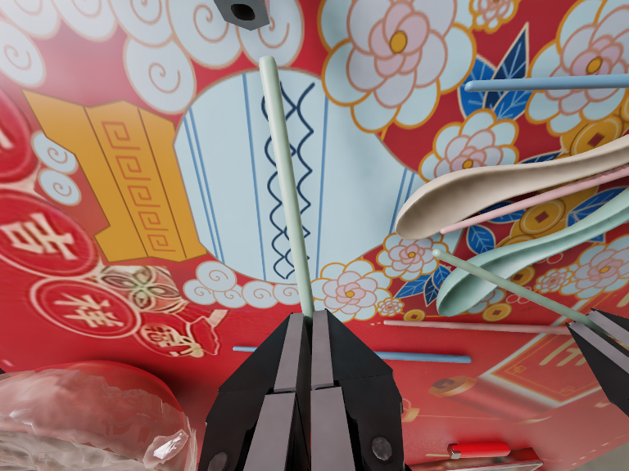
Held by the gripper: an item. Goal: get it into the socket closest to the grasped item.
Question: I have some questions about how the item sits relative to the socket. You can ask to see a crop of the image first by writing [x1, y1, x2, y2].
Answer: [180, 0, 370, 190]
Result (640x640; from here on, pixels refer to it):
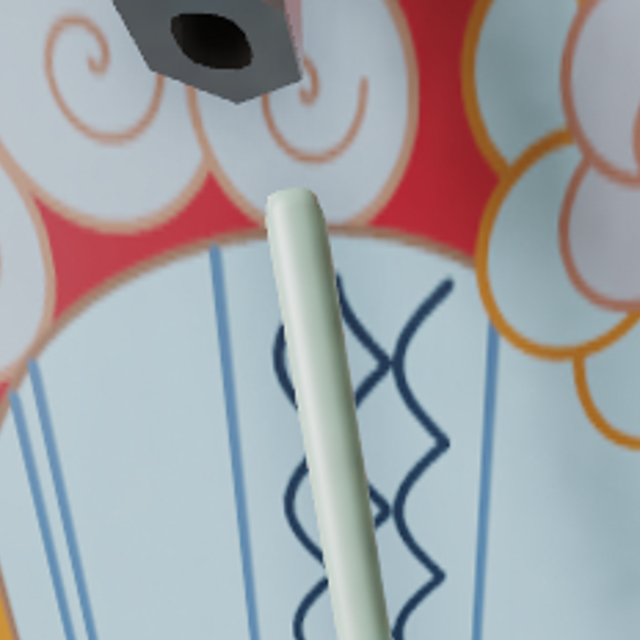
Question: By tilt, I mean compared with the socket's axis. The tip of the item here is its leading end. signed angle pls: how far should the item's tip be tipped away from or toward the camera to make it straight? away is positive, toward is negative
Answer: -6.8°
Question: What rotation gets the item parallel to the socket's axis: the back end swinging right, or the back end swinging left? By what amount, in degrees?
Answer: left, 8.8°
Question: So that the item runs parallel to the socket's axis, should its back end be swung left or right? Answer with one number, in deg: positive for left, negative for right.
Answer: +8.8
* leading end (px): [292, 196]
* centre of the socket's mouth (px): [212, 42]
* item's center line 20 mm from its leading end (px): [327, 410]
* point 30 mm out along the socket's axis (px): [230, 396]
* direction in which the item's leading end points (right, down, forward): [-0.14, -0.97, -0.22]
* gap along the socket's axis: 11.5 mm
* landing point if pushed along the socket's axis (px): [288, 51]
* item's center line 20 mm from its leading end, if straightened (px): [298, 416]
